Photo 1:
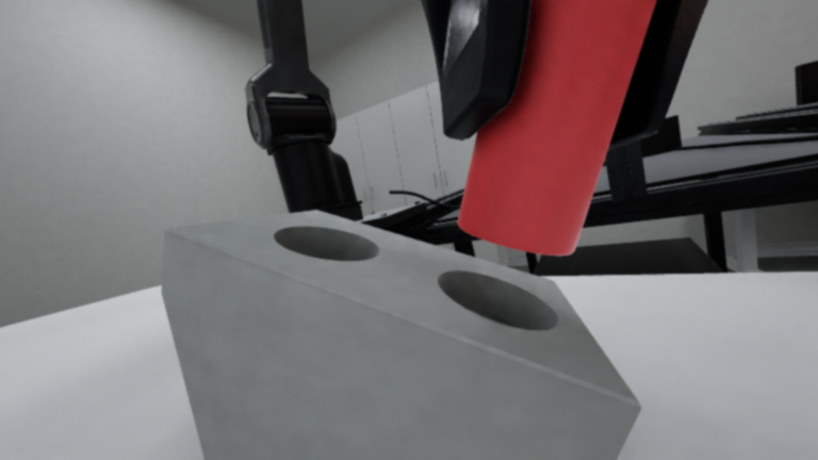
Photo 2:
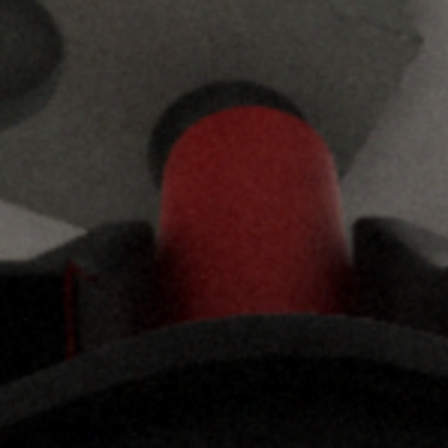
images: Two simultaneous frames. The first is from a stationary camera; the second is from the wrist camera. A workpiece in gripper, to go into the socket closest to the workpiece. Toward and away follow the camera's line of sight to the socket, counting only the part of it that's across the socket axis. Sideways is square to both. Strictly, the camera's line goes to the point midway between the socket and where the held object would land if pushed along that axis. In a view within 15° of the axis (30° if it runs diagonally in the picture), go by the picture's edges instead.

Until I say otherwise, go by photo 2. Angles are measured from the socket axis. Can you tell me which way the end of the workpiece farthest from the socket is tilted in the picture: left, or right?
Left

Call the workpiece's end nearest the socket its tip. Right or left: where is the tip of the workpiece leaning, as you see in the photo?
right

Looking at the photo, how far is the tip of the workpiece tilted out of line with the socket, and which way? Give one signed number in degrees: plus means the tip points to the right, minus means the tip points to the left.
3.7°

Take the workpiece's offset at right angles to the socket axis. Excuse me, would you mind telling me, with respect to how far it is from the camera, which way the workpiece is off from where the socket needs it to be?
Too near the camera

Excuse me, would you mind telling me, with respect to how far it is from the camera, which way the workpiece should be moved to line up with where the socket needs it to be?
Farther from the camera

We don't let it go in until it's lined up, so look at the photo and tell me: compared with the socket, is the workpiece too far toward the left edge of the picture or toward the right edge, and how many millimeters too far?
Toward the right edge, 2.6 mm
